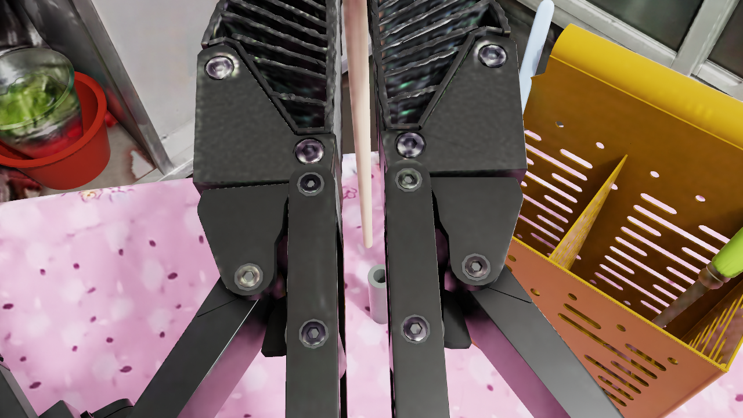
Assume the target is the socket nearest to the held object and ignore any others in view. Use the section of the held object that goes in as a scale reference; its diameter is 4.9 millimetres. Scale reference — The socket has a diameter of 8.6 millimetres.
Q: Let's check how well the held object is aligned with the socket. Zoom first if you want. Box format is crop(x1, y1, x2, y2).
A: crop(320, 200, 430, 310)
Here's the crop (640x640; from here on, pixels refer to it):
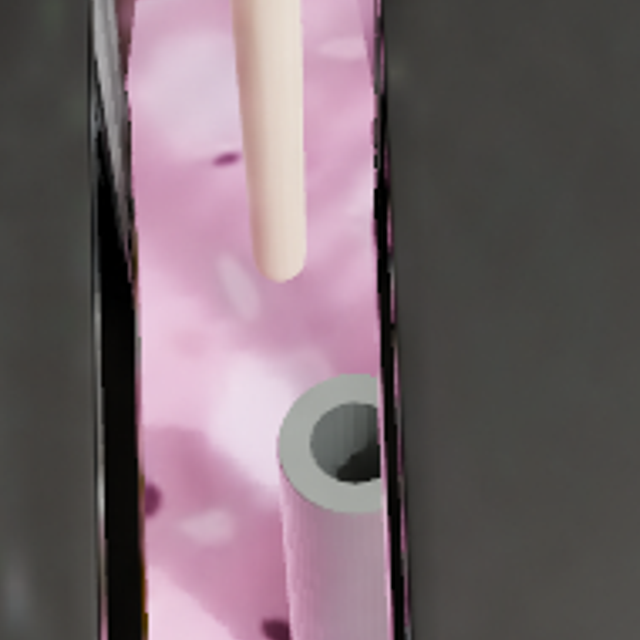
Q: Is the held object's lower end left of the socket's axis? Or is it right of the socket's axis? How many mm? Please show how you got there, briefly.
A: Lower end at [279, 262], socket at [355, 442]
Gap along the axis ≈ 38.7 mm
Pushed straight in, it lands at [293, 465]
Its miss has a component of 62.6 px left
Scale that way ≈ 10.48 px/mm
Offset = 62.6 / 10.48 = 6.0 mm
So: 6.0 mm left
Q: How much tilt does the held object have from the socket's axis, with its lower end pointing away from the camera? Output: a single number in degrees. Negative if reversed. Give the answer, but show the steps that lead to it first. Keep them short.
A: If it were straight, the held object would be seen about 30° from end-on
It's seen about 24° from end-on
Its back end leans 30 - 24 = 6° towards the camera, so its lower end points away from the camera
So: 6
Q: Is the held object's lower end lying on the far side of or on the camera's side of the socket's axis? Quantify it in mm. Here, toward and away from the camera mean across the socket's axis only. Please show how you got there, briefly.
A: Lower end at [279, 262], socket at [355, 442]
Gap along the axis ≈ 38.7 mm
Pushed straight in, it lands at [293, 465]
Its miss has a component of 18.8 px towards the camera
Scale that way ≈ 9.4 px/mm
Offset = 18.8 / 9.4 = 2.0 mm
So: 2.0 mm to the camera's side
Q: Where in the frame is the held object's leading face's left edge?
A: [253, 263]
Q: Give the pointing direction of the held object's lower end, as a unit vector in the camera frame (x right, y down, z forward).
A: [0.02, 0.45, 0.89]
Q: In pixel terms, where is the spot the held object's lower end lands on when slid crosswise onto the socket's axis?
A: [347, 238]
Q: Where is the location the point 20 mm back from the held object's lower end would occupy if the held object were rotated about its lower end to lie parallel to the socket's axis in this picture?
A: [270, 140]
